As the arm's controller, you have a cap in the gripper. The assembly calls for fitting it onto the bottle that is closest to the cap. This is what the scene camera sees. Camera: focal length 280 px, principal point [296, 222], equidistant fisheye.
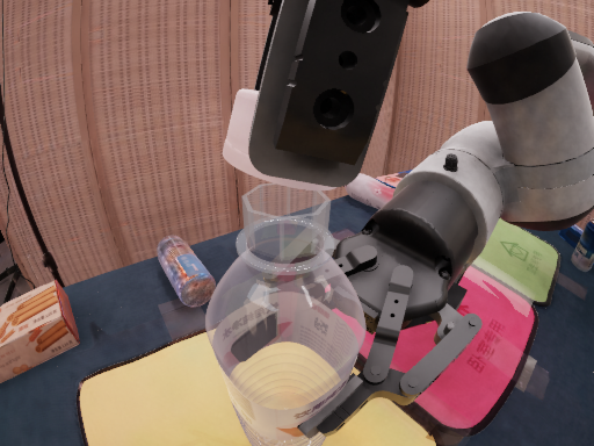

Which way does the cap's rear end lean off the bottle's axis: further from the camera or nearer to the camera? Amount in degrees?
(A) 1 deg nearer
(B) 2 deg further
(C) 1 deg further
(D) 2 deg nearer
B
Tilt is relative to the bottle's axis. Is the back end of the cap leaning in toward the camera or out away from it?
away
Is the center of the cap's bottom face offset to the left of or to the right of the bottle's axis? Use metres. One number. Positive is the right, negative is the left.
-0.0013
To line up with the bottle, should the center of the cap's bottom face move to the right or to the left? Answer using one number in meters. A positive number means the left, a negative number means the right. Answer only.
-0.0013
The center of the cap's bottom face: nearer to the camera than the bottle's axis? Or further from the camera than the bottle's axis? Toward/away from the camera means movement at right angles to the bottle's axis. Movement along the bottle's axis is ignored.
Nearer
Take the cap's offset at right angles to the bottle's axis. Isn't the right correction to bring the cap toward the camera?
No
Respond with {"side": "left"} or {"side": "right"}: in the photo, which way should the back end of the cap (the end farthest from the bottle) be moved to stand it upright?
{"side": "left"}
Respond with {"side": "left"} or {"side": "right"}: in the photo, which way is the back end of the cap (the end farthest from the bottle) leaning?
{"side": "right"}
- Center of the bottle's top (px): [286, 197]
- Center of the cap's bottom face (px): [281, 164]
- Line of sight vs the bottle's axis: 65 deg
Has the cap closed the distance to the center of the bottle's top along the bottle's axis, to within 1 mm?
No
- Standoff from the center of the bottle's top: 0.0116 m
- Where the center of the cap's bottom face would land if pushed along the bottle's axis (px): [281, 204]
